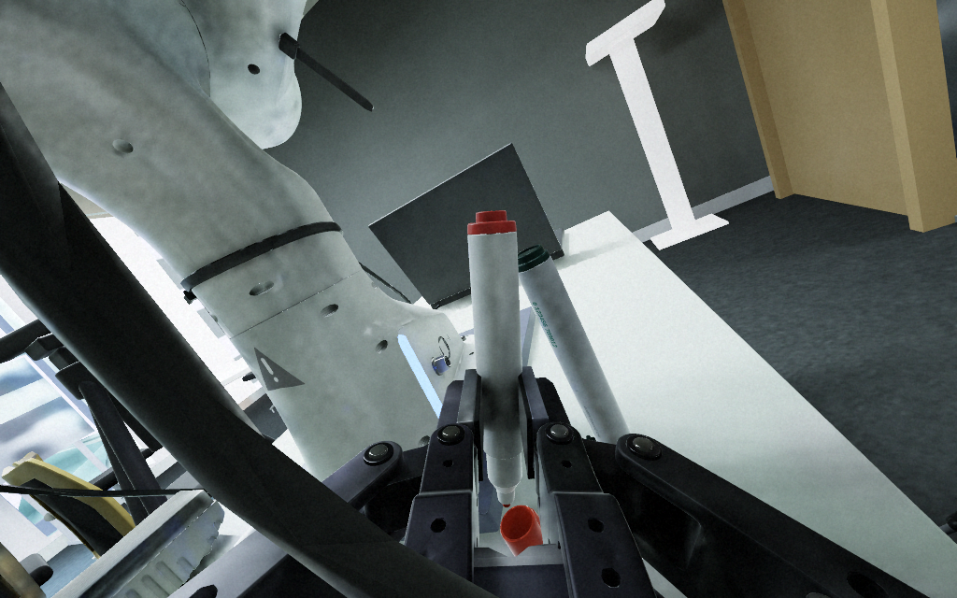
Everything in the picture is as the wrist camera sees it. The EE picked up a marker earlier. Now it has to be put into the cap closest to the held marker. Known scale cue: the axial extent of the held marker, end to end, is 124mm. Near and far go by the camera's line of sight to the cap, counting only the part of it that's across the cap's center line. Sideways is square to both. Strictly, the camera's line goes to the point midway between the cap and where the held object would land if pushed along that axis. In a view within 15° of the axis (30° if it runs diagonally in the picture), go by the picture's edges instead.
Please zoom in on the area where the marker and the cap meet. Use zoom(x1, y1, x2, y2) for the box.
zoom(440, 440, 570, 570)
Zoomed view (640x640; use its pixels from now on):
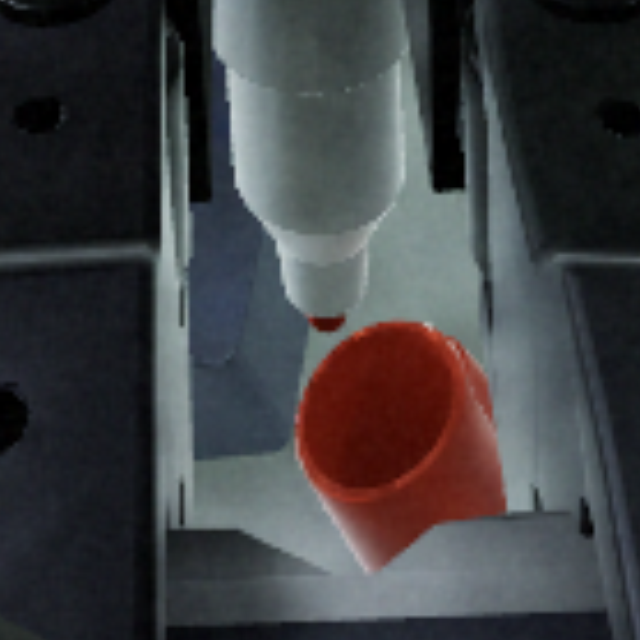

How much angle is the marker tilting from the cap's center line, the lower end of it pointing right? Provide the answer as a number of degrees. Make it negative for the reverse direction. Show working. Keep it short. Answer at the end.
Lower end at (327, 325)
30 mm back along its center line: (311, 26)
If it were straight, that would be at (168, 71)
The difference has a component of 144.6 px right
At about 12.27 px/mm, that's 144.6 / 12.27 = 11.8 mm
Its rear end leans asin(11.8 / 30) = 23° that way, so its lower end points left
Final answer: -23

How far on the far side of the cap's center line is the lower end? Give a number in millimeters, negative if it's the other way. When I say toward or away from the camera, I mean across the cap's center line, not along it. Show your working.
Lower end at (327, 325), cap at (378, 406)
Gap along the axis ≈ 10.2 mm
Pushed straight in, it lands at (377, 405)
Its miss has a component of 0.9 px away from the camera
Scale that way ≈ 9.37 px/mm
Offset = 0.9 / 9.37 = 0.1 mm
Final answer: 0.1

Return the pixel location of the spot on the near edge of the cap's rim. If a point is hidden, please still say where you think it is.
(416, 467)

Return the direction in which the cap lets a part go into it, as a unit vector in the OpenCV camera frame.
[0.46, 0.85, 0.24]

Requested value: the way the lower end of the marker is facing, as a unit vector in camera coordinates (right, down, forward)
[0.06, 0.97, 0.22]

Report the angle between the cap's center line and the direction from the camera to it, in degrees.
44

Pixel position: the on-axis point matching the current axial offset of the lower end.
(327, 325)
